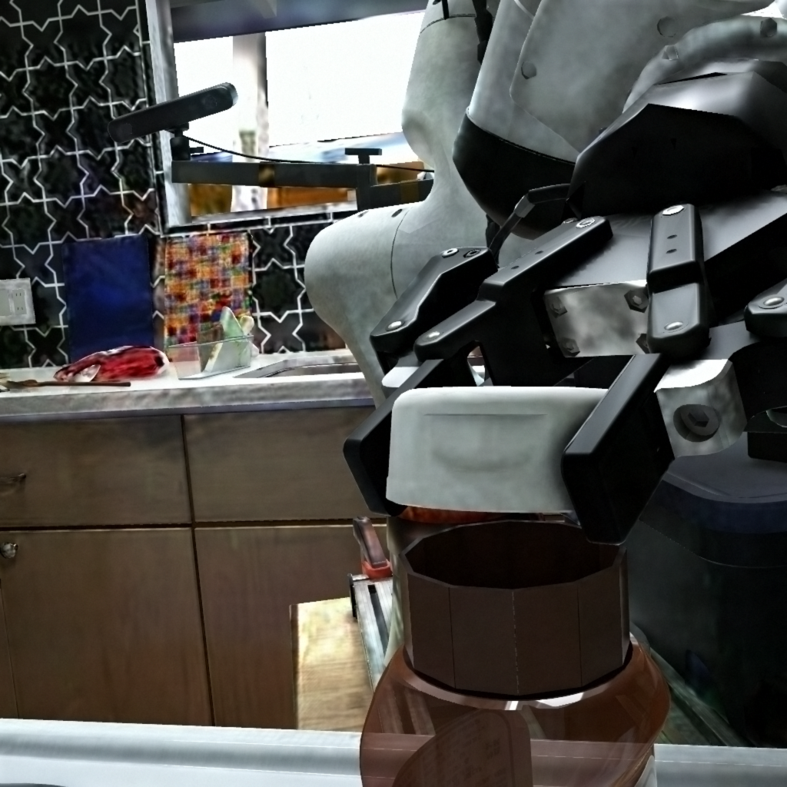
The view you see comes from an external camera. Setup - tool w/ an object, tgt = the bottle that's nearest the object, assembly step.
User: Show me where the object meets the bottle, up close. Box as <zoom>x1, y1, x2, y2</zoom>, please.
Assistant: <zoom>320, 370, 680, 730</zoom>
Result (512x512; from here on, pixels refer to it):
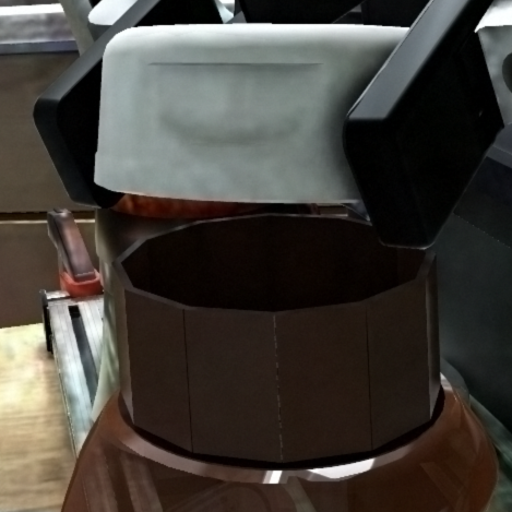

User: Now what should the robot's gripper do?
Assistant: Tilt the object's back end 3° left and 9° closer to the camera, pivoting on its bottom. Shift the object 8 mm closer to the camera. Then guide it straight on.

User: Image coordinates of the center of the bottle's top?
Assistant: (271, 257)

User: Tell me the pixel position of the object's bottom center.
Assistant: (269, 184)

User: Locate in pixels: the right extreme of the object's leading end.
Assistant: (449, 187)

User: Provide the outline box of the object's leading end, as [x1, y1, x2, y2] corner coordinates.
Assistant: [94, 170, 450, 203]

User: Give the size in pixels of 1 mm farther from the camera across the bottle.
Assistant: 2.1

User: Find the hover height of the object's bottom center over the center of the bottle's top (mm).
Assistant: 9 mm

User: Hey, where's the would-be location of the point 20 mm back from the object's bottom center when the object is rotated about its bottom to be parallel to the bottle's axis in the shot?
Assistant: (261, 57)

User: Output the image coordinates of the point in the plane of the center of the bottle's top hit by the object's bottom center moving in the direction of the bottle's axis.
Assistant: (272, 240)

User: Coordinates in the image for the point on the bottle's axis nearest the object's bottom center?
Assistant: (267, 199)
